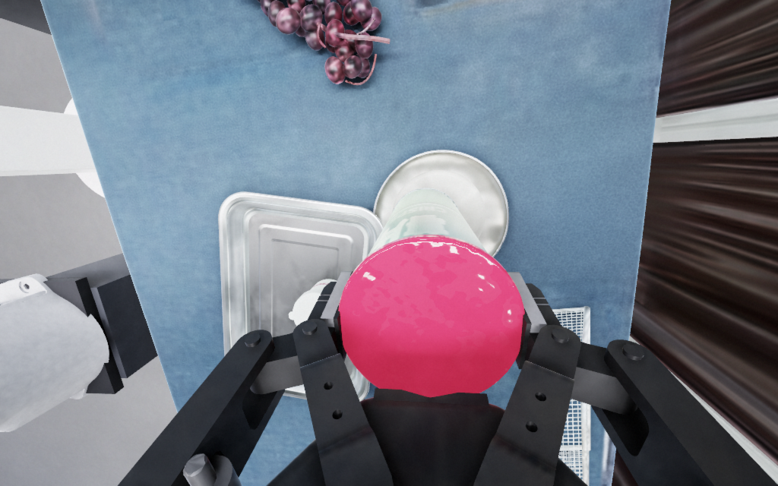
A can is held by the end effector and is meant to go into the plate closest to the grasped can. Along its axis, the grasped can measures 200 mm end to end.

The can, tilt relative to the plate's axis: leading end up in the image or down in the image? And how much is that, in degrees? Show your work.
Leading end at (425,222)
50 mm back along its center line: (425,234)
If it were straight, that would be at (425,234)
The difference has a component of 0.1 px up in the image
At about 1.15 px/mm, that's 0.1 / 1.15 = 0.1 mm
Its tail end leans asin(0.1 / 50) = 0° that way
=> 0°
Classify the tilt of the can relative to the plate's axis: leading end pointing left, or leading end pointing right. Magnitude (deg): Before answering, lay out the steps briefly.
Leading end at (425,222)
50 mm back along its center line: (425,234)
If it were straight, that would be at (425,234)
The difference has a component of 0.3 px right
At about 1.2 px/mm, that's 0.3 / 1.2 = 0.2 mm
Its tail end leans asin(0.2 / 50) = 0° that way
=> 0°
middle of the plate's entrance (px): (439,220)
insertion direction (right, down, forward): [0.11, -0.26, 0.96]
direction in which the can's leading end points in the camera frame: [0.11, -0.26, 0.96]
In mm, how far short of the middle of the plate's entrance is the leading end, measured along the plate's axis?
Unclear when looking along the axis: probably 0 to 31 mm. A side view would settle it.
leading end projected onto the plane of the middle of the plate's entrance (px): (425,220)
